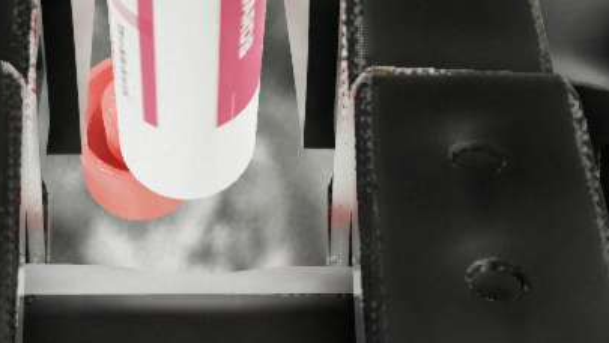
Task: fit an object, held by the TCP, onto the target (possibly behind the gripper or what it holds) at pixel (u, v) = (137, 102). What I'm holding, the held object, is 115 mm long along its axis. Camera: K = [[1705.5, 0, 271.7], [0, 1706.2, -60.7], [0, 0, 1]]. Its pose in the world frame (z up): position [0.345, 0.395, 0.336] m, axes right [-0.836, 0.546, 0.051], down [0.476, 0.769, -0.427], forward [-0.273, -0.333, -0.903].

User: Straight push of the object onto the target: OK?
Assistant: No. Tilt the object's back end 7 degrees toward the camera, pivoting on its leading end. Shift the object 6 mm left and 9 mm away from the camera. Then slide it straight on.
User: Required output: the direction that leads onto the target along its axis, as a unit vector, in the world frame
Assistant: [0.00, 0.00, -1.00]
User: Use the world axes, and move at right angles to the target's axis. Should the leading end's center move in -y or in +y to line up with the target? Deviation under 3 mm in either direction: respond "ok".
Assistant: -y
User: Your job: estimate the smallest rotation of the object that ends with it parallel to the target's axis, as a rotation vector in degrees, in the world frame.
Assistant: [-6, 4, 0]
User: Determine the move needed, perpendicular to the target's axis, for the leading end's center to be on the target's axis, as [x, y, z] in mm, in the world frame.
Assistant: [0.7, -11.4, 0.0]
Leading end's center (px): (187, 139)
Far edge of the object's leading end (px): (185, 79)
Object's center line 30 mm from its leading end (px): (187, 19)
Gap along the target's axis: 12 mm
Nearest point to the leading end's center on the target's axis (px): (135, 70)
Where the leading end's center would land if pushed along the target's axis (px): (186, 168)
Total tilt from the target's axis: 7 degrees
